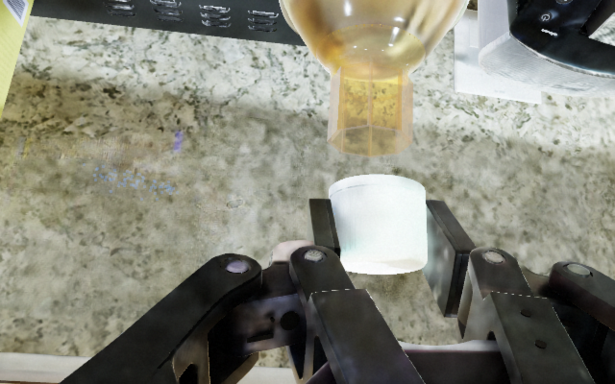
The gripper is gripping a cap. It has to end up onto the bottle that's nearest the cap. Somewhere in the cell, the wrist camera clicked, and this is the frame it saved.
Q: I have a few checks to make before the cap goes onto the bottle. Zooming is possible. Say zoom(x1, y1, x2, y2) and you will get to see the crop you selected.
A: zoom(250, 80, 500, 330)
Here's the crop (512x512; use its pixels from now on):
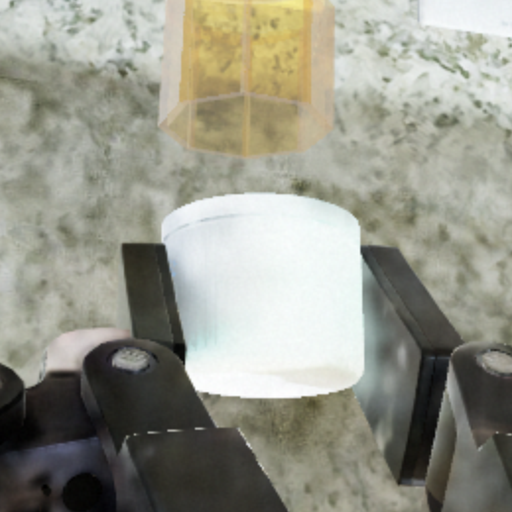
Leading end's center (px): (258, 229)
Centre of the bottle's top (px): (244, 128)
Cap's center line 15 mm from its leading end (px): (257, 318)
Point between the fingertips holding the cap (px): (249, 297)
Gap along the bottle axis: 0.013 m
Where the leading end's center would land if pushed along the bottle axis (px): (260, 157)
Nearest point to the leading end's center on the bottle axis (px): (242, 205)

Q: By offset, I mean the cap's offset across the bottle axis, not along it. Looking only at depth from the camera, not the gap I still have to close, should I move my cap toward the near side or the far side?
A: Toward the near side.

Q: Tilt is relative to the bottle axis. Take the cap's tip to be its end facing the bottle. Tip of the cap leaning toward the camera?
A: No
